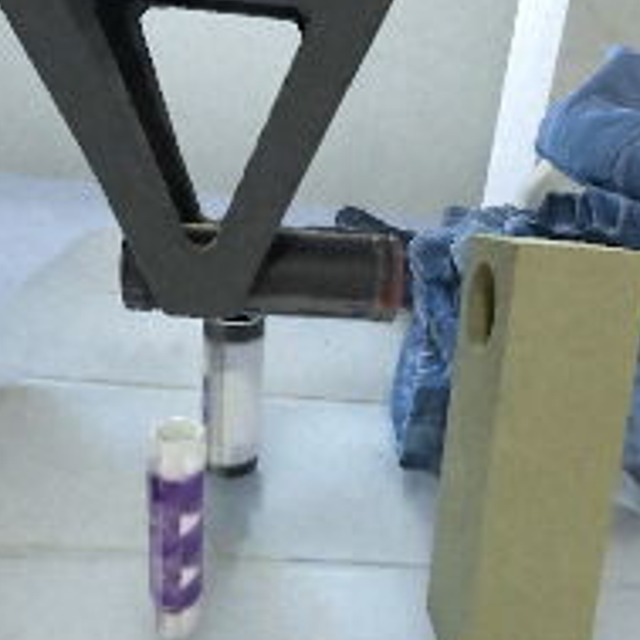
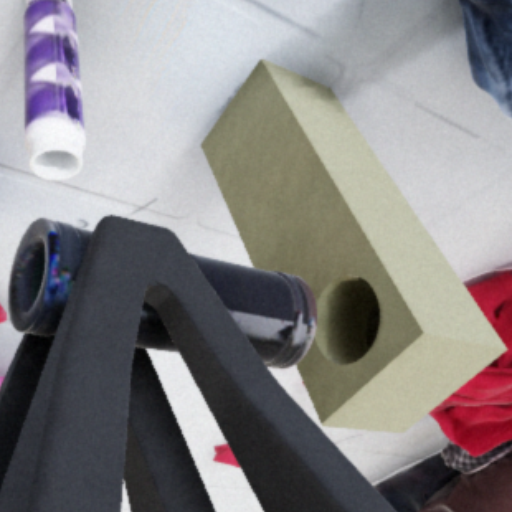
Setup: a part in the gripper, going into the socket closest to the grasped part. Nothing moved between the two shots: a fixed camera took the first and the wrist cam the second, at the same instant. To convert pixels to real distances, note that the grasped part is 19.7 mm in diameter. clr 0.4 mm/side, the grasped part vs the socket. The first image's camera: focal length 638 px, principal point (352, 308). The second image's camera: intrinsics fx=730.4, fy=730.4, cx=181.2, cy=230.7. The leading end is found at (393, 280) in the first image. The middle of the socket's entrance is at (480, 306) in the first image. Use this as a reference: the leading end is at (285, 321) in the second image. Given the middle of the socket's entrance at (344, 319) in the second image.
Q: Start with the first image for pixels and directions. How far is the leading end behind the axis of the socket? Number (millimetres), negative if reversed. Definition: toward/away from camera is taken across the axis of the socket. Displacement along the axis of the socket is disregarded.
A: -0.2
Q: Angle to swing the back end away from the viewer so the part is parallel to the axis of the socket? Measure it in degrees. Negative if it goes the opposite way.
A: 1
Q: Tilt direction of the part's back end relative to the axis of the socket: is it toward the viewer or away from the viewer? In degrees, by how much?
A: 1 degree toward
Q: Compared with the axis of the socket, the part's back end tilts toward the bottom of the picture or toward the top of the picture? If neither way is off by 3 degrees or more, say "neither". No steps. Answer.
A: neither
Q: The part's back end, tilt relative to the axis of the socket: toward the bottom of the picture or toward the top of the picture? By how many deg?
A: 1 degree down
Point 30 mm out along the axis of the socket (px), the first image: (350, 297)
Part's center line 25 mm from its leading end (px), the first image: (281, 273)
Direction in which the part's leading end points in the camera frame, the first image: [0.99, 0.05, 0.13]
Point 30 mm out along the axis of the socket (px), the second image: (242, 299)
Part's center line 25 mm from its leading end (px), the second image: (186, 303)
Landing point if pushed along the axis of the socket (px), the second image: (354, 334)
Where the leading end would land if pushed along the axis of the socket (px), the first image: (482, 287)
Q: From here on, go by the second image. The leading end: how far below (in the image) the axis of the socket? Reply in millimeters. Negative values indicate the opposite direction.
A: 2.9
